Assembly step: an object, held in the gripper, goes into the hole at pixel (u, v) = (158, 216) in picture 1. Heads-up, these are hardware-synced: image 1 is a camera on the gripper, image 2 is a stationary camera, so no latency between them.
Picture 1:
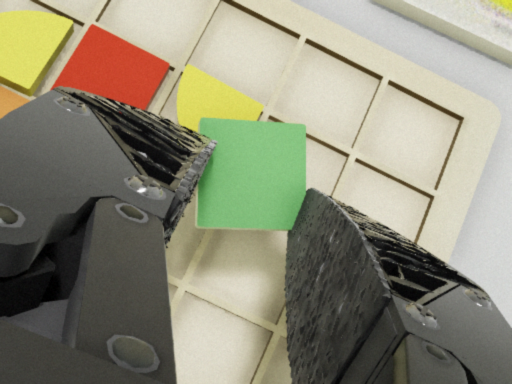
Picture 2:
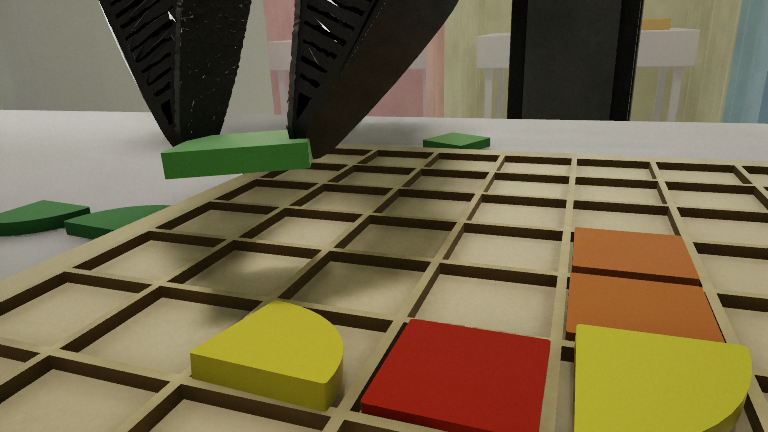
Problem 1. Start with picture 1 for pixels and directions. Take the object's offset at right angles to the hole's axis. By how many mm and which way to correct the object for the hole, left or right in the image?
21 mm left
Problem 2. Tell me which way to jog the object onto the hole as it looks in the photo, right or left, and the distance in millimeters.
Left, 21 millimeters
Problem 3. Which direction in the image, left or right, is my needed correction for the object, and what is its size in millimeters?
Left, 21 mm
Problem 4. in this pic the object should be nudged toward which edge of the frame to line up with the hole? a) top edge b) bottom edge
b
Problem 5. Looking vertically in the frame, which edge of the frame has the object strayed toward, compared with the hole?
The top edge
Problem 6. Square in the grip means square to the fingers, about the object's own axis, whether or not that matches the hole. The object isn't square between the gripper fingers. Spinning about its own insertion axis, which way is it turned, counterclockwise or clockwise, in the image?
counterclockwise
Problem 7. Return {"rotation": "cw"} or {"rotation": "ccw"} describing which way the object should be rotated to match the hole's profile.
{"rotation": "cw"}
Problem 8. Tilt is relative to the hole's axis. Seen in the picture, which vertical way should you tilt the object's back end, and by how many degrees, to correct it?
Up, 4°
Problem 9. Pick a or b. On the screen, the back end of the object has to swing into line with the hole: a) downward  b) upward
b
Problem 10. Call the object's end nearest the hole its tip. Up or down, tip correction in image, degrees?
Down 4°
